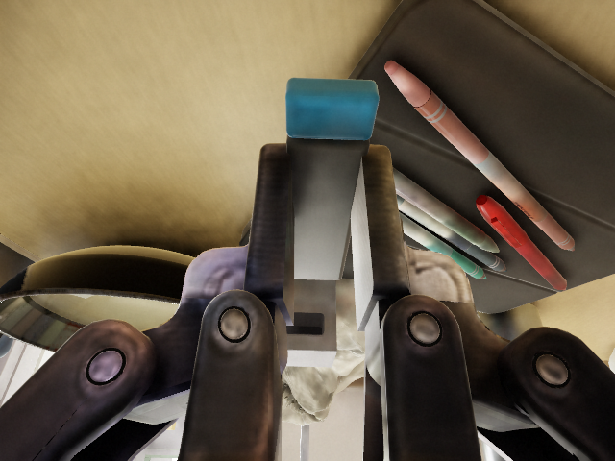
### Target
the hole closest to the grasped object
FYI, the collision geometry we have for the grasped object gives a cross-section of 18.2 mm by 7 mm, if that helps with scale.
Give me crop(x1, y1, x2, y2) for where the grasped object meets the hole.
crop(210, 150, 520, 460)
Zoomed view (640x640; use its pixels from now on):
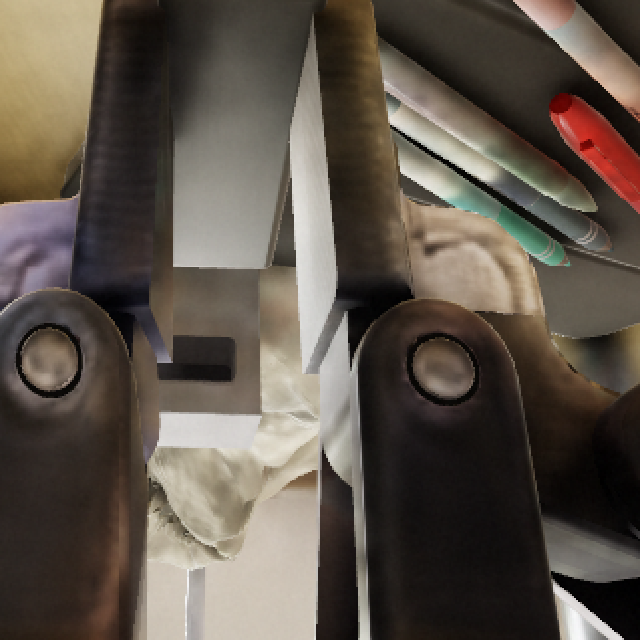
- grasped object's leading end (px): (217, 253)
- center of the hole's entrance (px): (191, 358)
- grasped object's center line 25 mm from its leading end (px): (225, 165)
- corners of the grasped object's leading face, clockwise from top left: (164, 234), (270, 237), (272, 273), (162, 270)
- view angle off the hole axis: 18°
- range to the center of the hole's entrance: 20.8 cm
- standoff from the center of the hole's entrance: 81.7 mm
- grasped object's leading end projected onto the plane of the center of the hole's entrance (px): (206, 389)
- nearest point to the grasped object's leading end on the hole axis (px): (194, 210)
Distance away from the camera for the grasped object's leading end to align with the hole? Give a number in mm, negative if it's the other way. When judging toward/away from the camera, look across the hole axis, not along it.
8.1
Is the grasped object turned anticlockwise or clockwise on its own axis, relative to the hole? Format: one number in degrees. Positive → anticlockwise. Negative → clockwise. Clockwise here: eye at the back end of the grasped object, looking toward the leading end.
0
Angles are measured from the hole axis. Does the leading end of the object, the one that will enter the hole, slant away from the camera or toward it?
toward
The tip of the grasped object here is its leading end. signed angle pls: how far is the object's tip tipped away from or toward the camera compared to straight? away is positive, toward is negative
-5°
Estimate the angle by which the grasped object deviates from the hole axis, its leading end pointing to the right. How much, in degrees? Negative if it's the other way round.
-1
